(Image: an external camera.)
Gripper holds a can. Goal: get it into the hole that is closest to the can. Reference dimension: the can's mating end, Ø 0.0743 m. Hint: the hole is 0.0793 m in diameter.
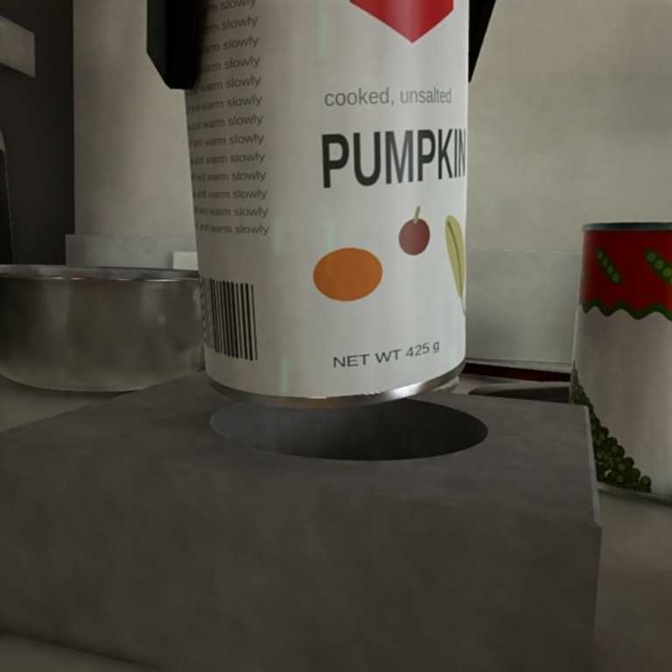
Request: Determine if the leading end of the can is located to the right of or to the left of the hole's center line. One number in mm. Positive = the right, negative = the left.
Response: -4
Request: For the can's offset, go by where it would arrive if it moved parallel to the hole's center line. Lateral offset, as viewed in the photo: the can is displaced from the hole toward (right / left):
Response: Left
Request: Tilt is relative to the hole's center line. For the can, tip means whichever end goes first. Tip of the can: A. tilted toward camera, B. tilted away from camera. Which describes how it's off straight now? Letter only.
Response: B
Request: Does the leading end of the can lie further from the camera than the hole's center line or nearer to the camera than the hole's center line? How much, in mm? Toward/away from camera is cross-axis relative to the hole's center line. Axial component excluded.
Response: 2 mm further
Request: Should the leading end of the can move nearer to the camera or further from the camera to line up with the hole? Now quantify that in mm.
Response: 2 mm nearer
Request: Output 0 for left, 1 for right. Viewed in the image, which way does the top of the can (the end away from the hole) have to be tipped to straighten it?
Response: 1
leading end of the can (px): x=335, y=366
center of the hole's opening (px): x=348, y=420
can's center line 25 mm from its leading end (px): x=332, y=280
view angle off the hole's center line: 77 degrees
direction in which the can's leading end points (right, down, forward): [0.04, 0.97, 0.24]
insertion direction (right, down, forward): [-0.04, 0.99, 0.12]
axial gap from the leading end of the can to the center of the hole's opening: 15 mm
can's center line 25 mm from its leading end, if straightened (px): x=339, y=278
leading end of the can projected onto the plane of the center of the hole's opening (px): x=334, y=417
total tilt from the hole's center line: 8 degrees
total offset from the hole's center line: 5 mm
